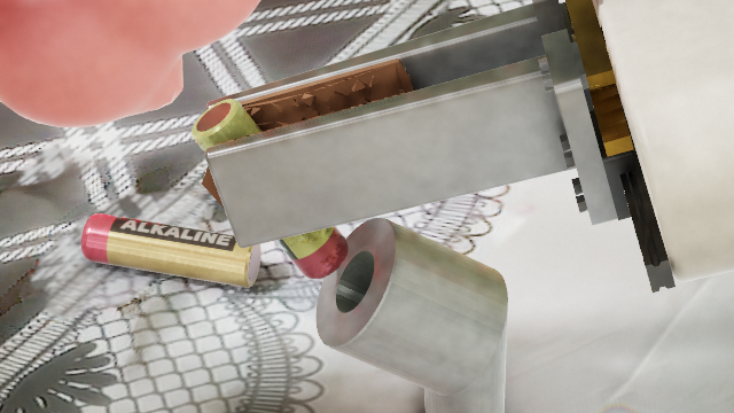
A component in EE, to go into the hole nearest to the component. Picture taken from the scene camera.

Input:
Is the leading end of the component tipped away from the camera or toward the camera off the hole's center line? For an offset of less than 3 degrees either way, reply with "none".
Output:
away

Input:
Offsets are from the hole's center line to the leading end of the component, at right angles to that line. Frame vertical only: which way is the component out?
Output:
Toward the top

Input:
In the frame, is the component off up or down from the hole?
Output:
up

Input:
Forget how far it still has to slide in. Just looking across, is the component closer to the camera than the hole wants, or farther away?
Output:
farther away

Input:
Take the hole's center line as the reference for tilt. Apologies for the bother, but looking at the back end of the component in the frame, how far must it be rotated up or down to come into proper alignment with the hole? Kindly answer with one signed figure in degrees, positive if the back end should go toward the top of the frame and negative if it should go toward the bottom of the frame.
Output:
-24°

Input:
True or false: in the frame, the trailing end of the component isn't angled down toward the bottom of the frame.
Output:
True

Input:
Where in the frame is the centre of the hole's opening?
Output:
[354, 281]

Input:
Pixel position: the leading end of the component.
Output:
[331, 265]

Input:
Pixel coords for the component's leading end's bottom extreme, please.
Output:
[314, 282]

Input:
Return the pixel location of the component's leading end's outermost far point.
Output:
[320, 260]

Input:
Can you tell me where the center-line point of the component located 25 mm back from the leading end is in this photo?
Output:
[273, 193]

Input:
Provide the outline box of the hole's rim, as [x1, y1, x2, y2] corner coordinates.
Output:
[335, 251, 374, 312]

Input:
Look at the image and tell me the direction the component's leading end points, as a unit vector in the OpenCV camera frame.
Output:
[0.55, 0.71, 0.44]

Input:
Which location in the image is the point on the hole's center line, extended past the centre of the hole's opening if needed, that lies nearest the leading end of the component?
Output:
[332, 271]

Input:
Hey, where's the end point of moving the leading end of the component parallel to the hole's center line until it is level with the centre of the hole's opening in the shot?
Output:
[353, 275]

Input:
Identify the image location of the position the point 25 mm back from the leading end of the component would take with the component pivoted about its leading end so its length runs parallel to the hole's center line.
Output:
[246, 227]

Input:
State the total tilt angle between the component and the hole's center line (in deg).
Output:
25 degrees
